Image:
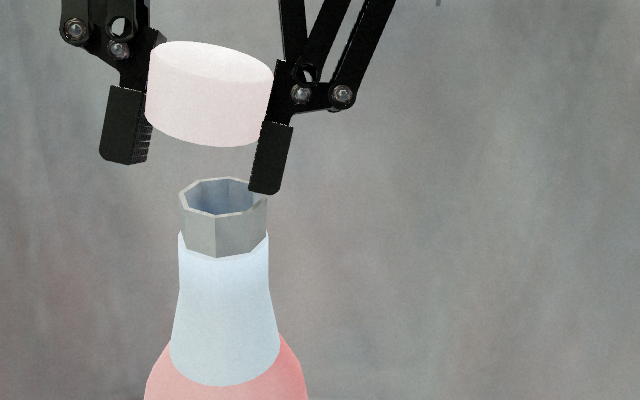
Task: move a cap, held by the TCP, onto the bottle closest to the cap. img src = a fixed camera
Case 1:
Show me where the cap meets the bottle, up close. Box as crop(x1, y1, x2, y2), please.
crop(90, 30, 320, 260)
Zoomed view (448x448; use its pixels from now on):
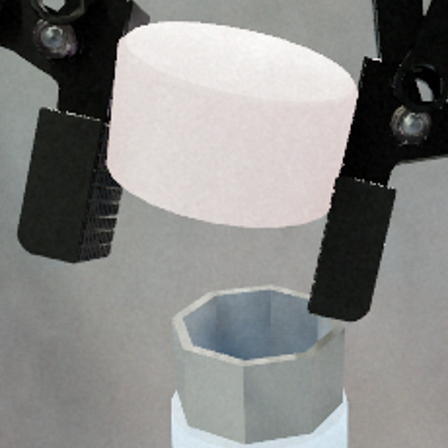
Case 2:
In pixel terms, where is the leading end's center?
[224, 176]
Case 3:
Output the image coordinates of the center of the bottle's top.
[258, 322]
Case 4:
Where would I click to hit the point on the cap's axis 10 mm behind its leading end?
[235, 104]
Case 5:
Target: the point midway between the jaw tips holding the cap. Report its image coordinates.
[207, 259]
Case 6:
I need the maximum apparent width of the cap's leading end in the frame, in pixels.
232 px
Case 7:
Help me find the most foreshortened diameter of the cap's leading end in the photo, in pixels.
87 px
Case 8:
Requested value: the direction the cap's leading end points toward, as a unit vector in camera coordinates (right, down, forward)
[-0.24, 0.85, 0.47]
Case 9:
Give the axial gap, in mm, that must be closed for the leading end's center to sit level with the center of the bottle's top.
22 mm
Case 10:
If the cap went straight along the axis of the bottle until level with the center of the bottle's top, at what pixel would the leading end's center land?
[230, 323]
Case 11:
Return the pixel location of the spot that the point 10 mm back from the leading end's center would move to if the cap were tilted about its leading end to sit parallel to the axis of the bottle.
[221, 102]
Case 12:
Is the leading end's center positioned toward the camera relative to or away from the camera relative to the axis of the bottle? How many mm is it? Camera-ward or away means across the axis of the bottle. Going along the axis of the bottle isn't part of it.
0 mm
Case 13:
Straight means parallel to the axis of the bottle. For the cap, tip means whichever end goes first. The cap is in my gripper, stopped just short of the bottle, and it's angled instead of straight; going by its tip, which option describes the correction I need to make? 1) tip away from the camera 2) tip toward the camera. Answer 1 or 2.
2
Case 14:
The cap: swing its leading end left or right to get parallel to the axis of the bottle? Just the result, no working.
Right
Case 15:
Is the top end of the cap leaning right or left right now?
Right
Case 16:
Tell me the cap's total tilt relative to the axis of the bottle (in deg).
10 degrees
